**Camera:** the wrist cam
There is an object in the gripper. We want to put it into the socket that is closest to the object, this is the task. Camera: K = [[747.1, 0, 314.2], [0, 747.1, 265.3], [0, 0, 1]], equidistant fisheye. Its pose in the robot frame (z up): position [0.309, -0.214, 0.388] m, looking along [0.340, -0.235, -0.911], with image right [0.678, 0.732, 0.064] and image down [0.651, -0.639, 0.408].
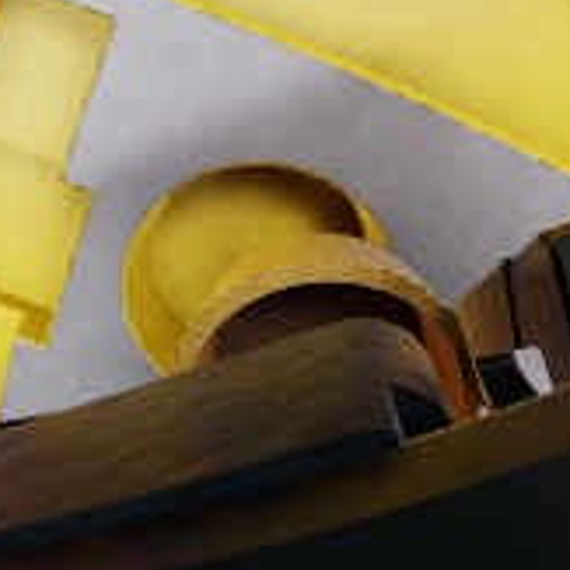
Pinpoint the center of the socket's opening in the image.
(259, 297)
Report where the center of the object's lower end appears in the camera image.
(318, 345)
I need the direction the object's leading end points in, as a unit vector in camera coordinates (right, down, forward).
[-0.04, -0.36, 0.93]
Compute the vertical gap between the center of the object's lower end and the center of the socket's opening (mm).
6 mm
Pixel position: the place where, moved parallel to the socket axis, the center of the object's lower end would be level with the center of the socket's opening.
(316, 330)
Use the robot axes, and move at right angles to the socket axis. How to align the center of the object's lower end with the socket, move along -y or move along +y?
-y
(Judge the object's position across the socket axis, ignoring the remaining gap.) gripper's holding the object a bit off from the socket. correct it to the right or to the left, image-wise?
to the left
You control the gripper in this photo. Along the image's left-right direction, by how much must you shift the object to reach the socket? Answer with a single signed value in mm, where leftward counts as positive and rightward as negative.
+12 mm
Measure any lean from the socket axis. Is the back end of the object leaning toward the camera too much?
Yes
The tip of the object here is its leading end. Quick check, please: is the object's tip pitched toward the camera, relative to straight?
No
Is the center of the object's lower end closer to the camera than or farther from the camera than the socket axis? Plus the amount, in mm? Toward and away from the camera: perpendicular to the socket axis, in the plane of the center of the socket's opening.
Farther, 9 mm
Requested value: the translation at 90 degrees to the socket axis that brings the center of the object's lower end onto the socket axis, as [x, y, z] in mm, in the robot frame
[-14.7, -3.2, 0.0]
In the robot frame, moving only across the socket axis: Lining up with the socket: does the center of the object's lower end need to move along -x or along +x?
-x
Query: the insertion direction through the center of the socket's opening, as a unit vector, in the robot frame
[0.00, 0.00, -1.00]
